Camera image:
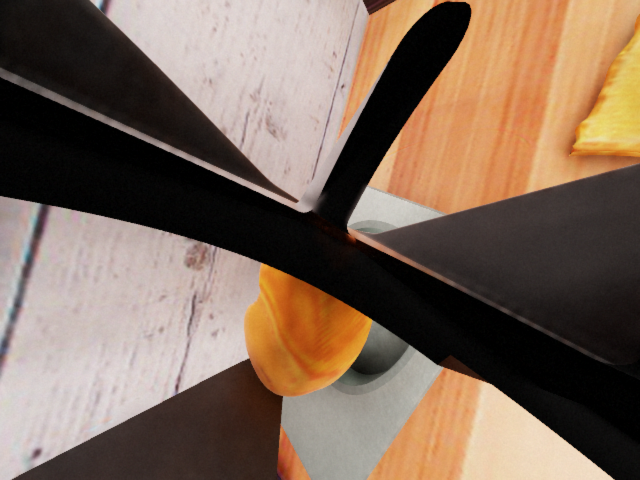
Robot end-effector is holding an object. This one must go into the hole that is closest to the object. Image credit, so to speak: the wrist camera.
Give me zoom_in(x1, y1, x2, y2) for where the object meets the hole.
zoom_in(200, 110, 510, 420)
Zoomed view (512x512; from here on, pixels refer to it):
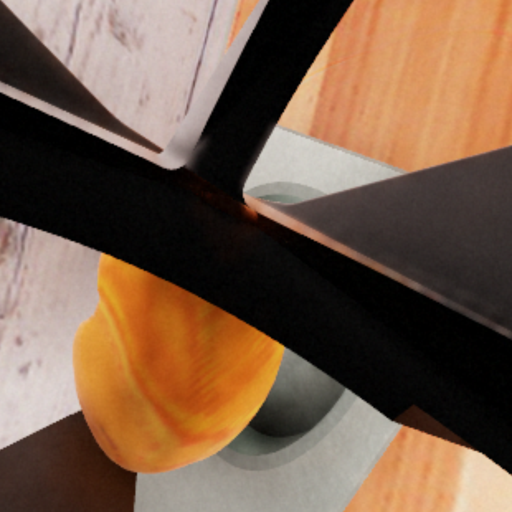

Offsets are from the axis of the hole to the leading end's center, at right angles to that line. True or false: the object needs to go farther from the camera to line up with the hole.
False

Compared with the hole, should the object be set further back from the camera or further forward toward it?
Further forward

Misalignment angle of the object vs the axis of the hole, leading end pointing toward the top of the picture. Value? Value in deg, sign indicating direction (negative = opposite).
+2

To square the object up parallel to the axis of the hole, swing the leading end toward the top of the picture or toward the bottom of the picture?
down

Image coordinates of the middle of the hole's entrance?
[257, 318]

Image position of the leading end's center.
[193, 323]

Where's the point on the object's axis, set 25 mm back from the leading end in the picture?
[112, 334]

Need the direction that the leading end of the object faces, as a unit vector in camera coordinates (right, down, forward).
[0.61, 0.16, 0.77]

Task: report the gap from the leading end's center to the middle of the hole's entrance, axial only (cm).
1.6 cm

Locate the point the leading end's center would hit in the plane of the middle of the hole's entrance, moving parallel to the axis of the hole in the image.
[228, 320]

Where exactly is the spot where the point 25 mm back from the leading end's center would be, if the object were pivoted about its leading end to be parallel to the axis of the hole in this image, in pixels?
[112, 330]

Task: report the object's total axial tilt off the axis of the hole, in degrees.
2 degrees

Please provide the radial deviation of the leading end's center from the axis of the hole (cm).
0.9 cm
